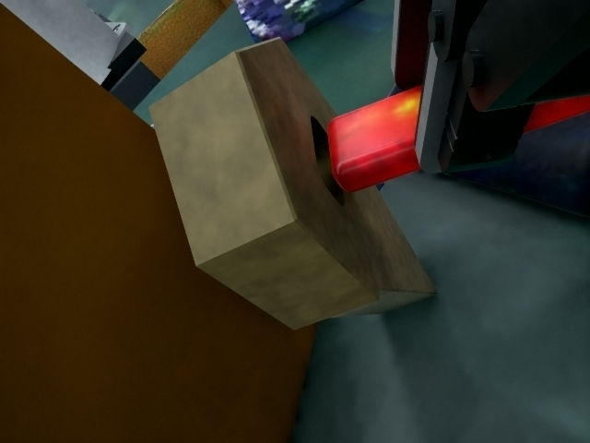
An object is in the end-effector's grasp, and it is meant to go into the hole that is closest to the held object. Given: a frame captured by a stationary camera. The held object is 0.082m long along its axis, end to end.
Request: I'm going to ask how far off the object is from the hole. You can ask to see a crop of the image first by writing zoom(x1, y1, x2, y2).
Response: zoom(280, 100, 460, 280)
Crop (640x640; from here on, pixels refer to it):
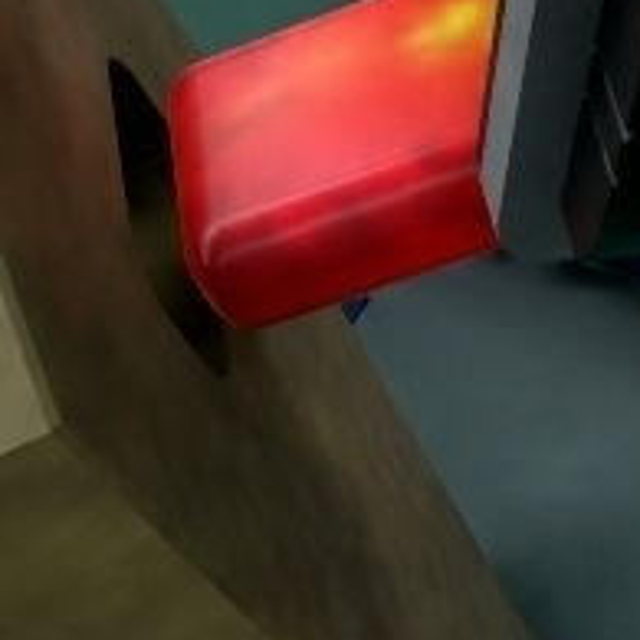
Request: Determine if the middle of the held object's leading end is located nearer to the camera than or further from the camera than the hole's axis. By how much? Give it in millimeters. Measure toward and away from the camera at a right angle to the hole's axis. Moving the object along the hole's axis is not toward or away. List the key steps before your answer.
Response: Leading end at [183, 207], hole at [167, 211]
Gap along the axis ≈ 2.2 mm
Pushed straight in, it lands at [160, 218]
Its miss has a component of 9.3 px nearer to the camera
Scale that way ≈ 3.37 px/mm
Offset = 9.3 / 3.37 = 2.8 mm
Final answer: nearer, 2.8 mm
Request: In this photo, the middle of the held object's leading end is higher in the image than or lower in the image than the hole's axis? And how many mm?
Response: lower, 0.3 mm
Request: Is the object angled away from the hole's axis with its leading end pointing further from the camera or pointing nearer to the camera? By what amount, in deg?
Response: nearer, 4 degrees
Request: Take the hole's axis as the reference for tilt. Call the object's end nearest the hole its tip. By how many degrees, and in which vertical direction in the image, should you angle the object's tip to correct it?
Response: 6° down
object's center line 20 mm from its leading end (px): [423, 119]
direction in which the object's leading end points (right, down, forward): [-0.91, 0.30, 0.30]
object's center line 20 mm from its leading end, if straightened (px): [411, 93]
